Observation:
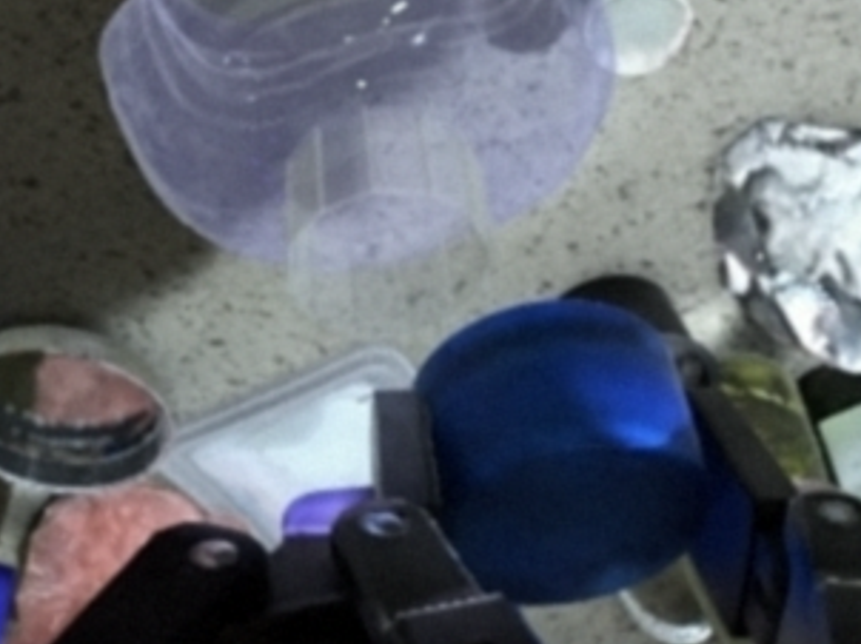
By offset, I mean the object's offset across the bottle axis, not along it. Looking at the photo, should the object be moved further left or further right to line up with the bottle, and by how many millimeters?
Further left, 20.8 mm

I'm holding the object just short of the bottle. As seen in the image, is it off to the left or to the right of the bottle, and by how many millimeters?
To the right, 20.8 mm

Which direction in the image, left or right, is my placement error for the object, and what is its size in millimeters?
Right, 20.8 mm

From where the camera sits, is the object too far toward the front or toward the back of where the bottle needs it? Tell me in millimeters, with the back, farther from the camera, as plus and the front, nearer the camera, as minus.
+3.9 mm

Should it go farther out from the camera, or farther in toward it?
Farther in toward the camera, 3.9 mm.

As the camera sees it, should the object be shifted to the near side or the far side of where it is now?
the near side
